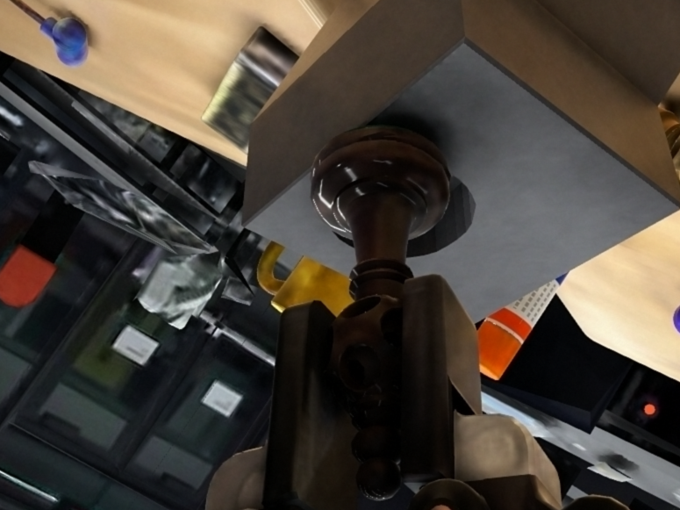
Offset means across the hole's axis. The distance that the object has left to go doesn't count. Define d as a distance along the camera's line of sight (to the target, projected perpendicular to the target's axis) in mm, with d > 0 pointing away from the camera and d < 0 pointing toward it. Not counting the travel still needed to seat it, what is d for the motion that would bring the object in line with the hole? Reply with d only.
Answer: 17
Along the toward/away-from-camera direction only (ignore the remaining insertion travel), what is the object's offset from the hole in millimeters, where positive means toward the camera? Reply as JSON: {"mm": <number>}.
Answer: {"mm": 17}
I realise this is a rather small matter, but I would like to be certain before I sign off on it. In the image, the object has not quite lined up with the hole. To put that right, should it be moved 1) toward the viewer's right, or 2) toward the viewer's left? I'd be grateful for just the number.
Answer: 1
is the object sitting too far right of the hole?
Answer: no
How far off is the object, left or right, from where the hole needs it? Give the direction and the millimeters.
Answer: 4 mm left
